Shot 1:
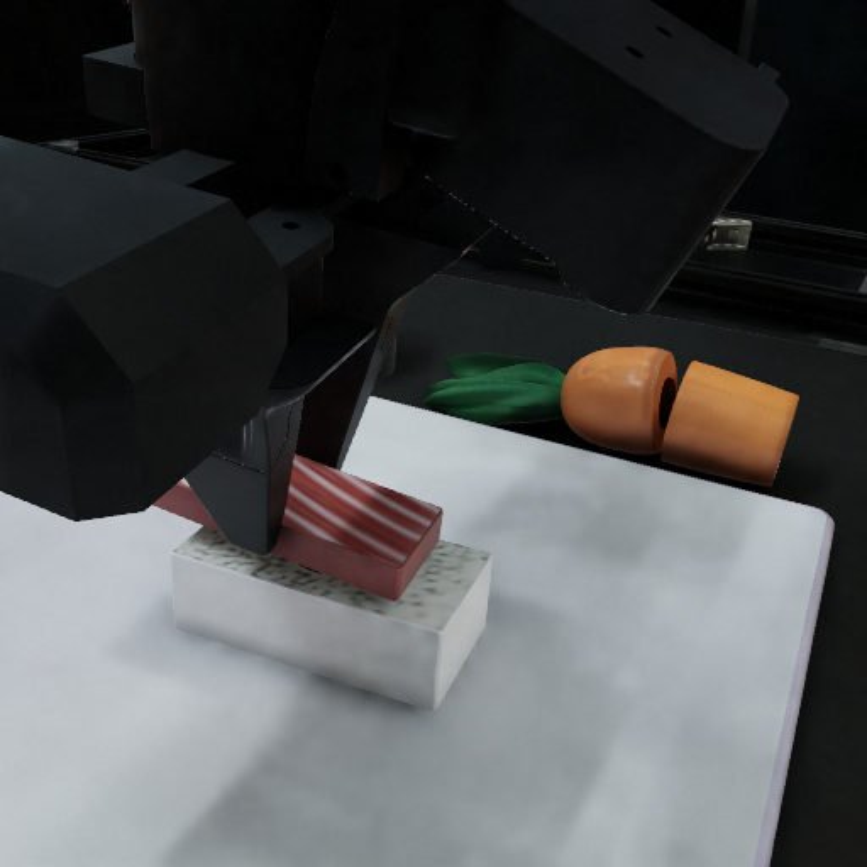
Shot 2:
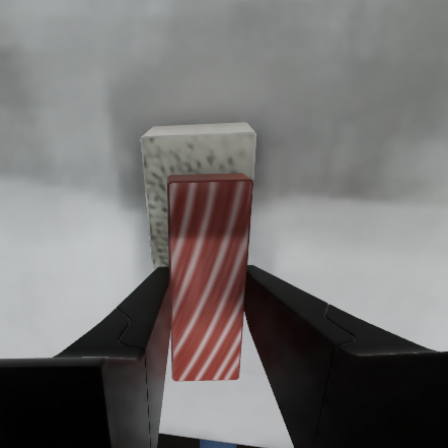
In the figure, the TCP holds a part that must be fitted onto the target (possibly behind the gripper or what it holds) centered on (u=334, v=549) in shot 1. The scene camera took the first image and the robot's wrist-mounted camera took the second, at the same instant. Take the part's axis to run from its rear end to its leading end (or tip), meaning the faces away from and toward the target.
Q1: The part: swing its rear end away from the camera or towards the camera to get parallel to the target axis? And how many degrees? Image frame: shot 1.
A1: away, 9°
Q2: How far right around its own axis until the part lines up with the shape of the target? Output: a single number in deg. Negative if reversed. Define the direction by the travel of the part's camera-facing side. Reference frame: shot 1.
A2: 1
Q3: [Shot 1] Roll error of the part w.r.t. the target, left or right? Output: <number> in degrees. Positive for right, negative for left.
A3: -1
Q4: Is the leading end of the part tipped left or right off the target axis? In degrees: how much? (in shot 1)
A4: left, 1°
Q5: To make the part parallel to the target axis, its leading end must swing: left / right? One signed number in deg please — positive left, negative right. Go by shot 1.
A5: -1
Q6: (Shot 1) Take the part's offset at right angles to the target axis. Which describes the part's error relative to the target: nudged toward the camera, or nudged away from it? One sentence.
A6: It's nudged away from the camera.
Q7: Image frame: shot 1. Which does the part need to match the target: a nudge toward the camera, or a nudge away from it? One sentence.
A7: It needs a nudge toward the camera.
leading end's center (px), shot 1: (279, 519)
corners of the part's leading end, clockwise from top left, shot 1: (120, 496), (181, 445), (440, 542), (396, 606)
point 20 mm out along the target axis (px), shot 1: (336, 477)
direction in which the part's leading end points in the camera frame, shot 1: [-0.11, 0.82, 0.57]
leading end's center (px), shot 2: (203, 277)
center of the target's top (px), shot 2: (198, 235)
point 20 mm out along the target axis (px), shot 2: (196, 265)
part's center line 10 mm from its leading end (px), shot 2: (207, 292)
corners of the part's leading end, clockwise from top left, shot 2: (166, 174), (244, 171), (233, 358), (171, 360)
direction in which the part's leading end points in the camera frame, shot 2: [0.00, -0.34, 0.94]
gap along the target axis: 5.7 mm
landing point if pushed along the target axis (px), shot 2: (203, 268)
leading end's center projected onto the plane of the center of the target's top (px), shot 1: (279, 539)
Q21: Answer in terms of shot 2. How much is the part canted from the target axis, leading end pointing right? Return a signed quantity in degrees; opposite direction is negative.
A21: -8
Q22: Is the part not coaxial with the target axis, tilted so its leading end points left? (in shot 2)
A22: yes
